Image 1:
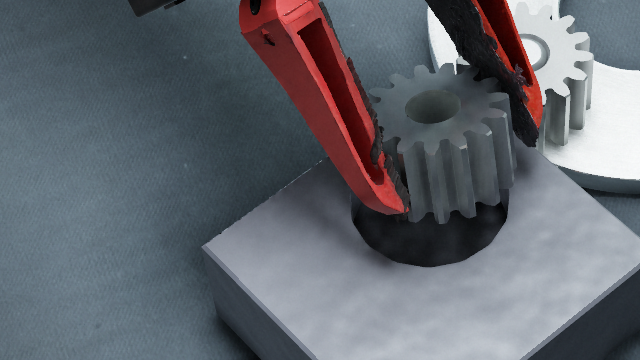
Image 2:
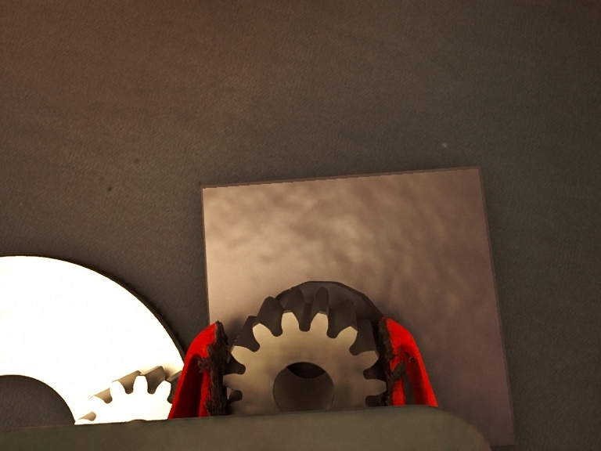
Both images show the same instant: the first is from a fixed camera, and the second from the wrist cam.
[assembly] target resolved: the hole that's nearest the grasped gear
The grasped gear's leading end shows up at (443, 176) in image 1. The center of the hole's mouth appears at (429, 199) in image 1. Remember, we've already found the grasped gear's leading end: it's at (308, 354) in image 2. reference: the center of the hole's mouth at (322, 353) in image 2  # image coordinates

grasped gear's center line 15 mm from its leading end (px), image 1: (437, 135)
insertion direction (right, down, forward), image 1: [0.08, 0.58, 0.81]
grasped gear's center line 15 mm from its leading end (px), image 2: (305, 374)
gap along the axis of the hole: 8 mm
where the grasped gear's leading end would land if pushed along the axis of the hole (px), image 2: (306, 351)
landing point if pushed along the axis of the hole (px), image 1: (444, 193)
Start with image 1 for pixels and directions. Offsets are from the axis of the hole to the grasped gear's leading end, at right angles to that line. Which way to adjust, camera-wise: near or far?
Near.
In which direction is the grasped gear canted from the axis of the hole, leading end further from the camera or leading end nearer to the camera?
nearer
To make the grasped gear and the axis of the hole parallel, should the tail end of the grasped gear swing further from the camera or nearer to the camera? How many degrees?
16° nearer
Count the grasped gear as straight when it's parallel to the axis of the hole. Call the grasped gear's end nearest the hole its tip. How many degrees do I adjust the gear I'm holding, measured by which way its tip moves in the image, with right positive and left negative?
-5°
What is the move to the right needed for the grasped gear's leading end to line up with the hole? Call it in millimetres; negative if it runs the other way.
-4
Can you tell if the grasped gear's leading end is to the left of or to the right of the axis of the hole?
right
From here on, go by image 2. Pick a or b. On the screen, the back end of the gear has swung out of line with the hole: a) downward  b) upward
a
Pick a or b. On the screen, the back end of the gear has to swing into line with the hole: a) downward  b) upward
b
